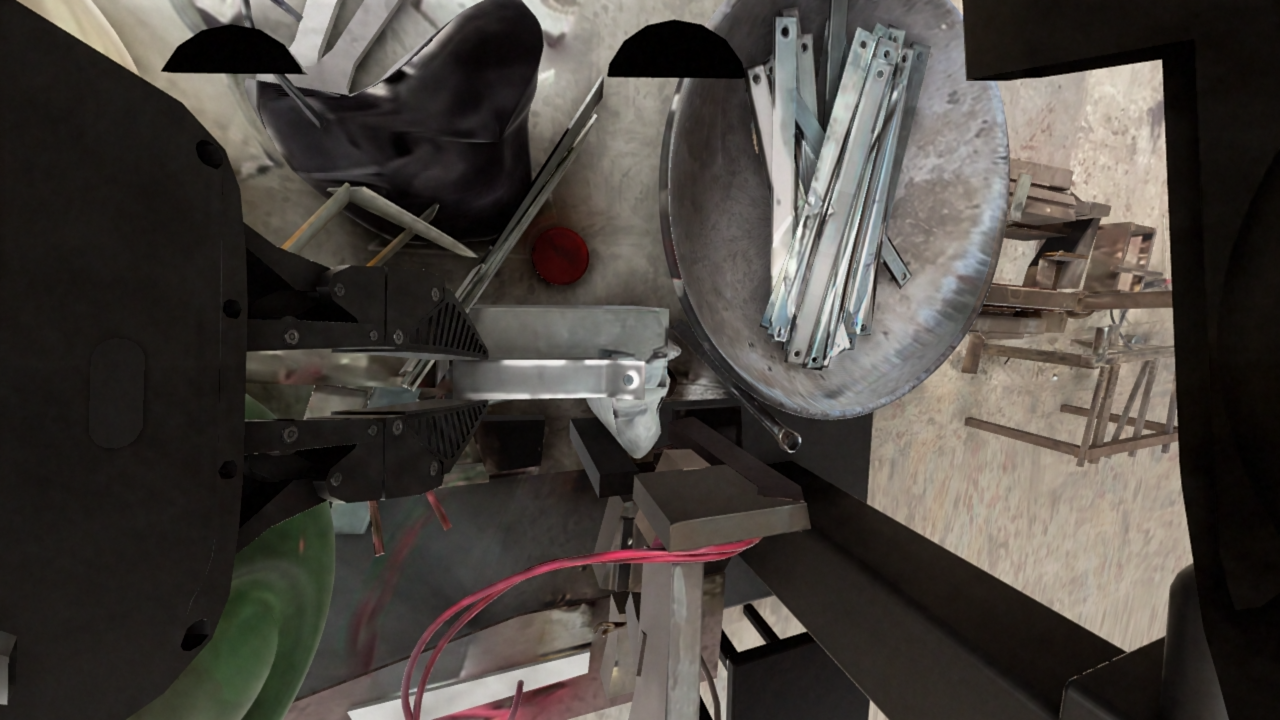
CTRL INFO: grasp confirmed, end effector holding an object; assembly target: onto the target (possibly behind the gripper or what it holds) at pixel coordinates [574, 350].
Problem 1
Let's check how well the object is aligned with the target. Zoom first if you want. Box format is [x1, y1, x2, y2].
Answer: [300, 140, 760, 600]
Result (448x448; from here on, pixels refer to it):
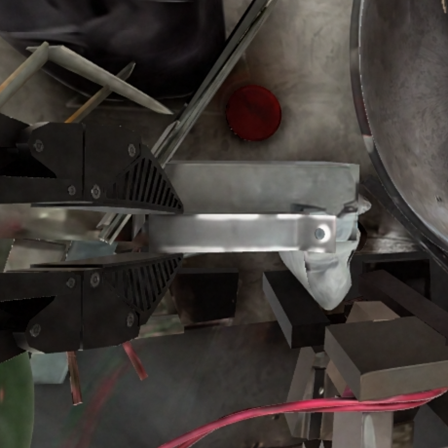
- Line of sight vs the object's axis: 8.6°
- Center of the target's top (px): [267, 205]
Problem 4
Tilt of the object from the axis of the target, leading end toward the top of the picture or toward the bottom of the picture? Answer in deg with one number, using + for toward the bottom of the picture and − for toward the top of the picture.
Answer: 6.1
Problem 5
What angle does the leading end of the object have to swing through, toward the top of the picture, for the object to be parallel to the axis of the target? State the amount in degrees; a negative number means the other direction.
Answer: 6.1
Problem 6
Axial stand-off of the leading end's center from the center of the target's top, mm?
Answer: Can't tell exactly when looking along the axis: roughly 0 to 24 mm. A look from the side would settle it.
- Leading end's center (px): [236, 226]
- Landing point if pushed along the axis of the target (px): [234, 223]
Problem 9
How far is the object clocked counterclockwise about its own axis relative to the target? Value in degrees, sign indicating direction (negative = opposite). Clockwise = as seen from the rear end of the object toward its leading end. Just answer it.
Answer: -2.1
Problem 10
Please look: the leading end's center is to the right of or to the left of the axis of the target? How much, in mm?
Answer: Left, 21.1 mm
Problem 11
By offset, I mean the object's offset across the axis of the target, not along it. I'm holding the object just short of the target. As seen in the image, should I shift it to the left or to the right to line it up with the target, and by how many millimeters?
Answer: To the right, 21.1 mm
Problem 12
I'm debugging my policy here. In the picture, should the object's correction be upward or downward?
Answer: Upward
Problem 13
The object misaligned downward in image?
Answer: Yes
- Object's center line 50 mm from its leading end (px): [250, 232]
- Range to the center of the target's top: 27.3 cm
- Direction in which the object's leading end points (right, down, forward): [-0.35, -0.04, 0.94]
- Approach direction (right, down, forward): [-0.31, -0.15, 0.94]
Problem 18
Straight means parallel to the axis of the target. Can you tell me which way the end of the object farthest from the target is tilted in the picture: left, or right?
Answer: Right
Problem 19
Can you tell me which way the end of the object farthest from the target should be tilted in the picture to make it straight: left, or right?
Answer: Left
